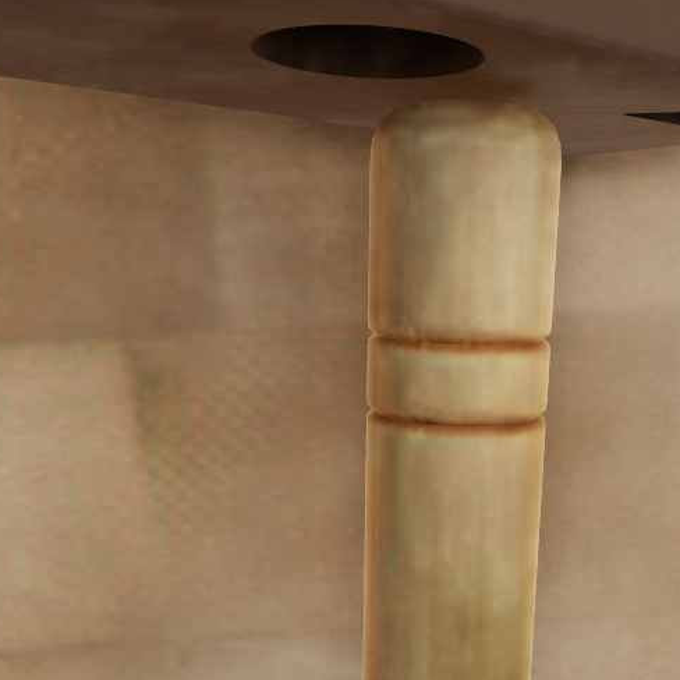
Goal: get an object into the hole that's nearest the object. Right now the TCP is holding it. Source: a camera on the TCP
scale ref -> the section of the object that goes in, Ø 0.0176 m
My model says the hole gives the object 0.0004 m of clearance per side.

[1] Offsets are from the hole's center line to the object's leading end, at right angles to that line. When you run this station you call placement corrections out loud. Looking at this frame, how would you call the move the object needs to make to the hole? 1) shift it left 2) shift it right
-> 1

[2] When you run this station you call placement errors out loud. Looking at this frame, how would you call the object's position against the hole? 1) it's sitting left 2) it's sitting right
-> 2

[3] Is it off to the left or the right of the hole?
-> right

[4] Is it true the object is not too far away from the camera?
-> No

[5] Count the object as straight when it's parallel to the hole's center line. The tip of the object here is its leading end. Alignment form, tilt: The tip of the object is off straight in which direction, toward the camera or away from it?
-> The tip is off straight by 2° toward the camera.
